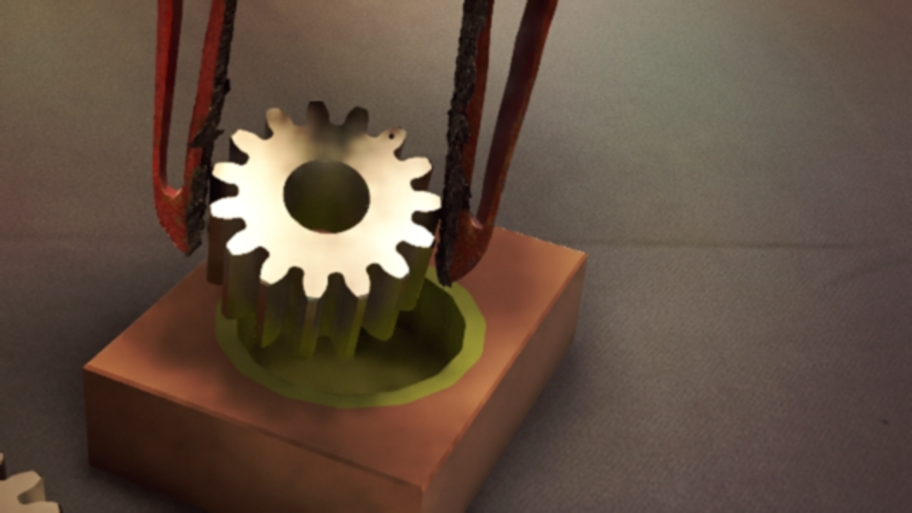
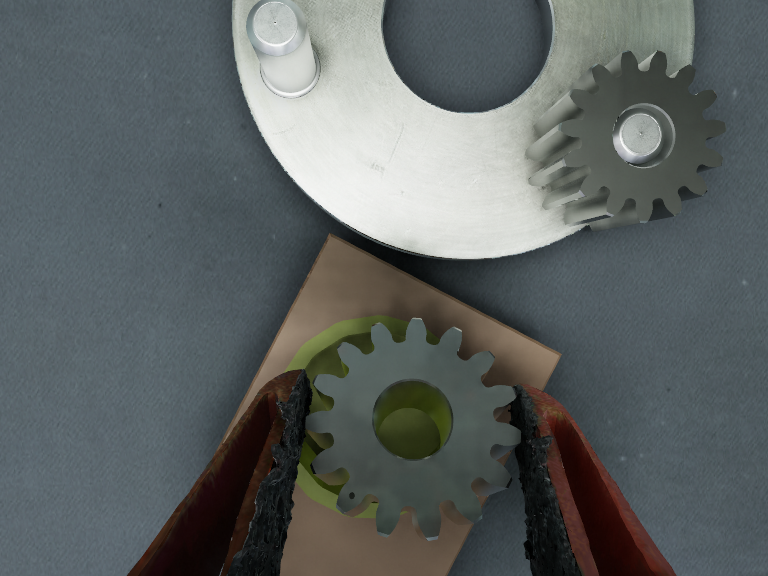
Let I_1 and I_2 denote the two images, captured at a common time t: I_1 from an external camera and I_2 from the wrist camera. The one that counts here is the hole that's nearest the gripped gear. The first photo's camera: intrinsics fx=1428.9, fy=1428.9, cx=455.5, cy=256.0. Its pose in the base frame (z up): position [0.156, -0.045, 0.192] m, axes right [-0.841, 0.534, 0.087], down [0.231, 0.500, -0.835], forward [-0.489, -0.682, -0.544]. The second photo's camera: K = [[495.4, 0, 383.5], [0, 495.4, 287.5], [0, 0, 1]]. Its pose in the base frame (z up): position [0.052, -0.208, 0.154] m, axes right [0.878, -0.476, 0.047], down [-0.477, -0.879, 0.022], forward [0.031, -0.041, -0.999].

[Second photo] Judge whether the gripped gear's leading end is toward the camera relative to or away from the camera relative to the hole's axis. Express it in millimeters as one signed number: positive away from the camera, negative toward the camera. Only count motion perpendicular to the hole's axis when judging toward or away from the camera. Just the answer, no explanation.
3.3
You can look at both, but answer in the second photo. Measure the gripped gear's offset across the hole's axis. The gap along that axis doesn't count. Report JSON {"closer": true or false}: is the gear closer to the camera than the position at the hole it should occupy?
{"closer": false}
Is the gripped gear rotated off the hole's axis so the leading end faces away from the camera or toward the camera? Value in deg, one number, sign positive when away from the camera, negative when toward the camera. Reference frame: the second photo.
28
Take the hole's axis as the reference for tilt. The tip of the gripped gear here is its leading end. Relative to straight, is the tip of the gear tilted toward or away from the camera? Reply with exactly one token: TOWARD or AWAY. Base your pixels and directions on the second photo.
AWAY
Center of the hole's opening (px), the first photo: (351, 321)
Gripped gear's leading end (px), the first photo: (315, 263)
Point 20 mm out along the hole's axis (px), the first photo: (356, 237)
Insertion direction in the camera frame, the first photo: [-0.09, 0.83, 0.54]
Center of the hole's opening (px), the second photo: (375, 417)
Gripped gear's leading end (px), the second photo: (408, 439)
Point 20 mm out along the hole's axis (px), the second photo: (378, 443)
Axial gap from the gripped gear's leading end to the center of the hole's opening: 12.4 mm
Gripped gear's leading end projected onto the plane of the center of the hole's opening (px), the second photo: (404, 424)
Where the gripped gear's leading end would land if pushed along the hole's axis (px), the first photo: (313, 315)
